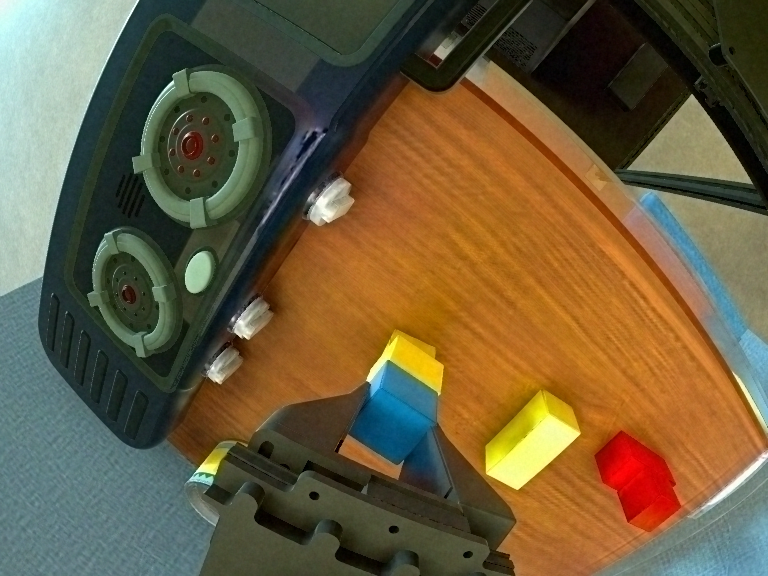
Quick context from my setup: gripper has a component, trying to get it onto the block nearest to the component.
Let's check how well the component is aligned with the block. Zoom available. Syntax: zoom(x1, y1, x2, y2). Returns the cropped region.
zoom(310, 310, 470, 470)
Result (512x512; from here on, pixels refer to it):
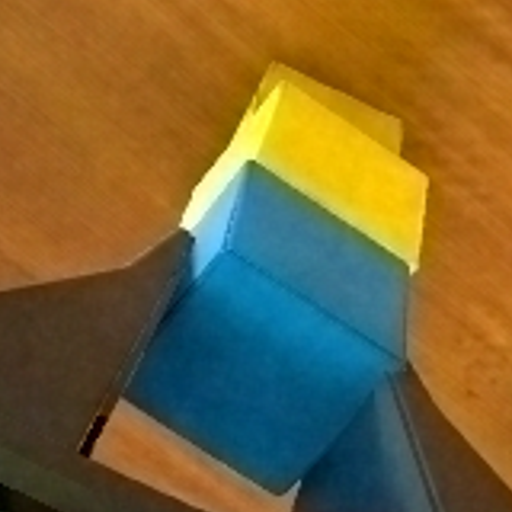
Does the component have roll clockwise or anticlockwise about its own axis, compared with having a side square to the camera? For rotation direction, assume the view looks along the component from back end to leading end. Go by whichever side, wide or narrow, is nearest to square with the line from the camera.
Clockwise
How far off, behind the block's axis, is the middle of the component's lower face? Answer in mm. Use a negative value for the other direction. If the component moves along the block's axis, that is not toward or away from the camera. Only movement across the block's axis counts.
-1.7
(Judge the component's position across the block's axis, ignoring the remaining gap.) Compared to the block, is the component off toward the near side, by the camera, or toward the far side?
Toward the near side, 1.7 mm.
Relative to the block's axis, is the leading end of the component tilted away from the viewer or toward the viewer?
Away
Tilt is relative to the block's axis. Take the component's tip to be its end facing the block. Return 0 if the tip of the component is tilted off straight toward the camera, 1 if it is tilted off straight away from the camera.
1
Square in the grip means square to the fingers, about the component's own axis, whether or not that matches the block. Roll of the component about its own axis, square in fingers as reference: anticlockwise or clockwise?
Clockwise
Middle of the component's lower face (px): [276, 275]
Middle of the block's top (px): [282, 276]
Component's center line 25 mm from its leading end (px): [255, 363]
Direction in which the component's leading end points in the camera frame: [0.14, -0.22, 0.97]
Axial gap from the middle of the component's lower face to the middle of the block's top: 2.9 mm
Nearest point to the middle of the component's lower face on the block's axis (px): [279, 286]
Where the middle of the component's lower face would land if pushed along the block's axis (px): [279, 265]
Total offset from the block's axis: 2.0 mm
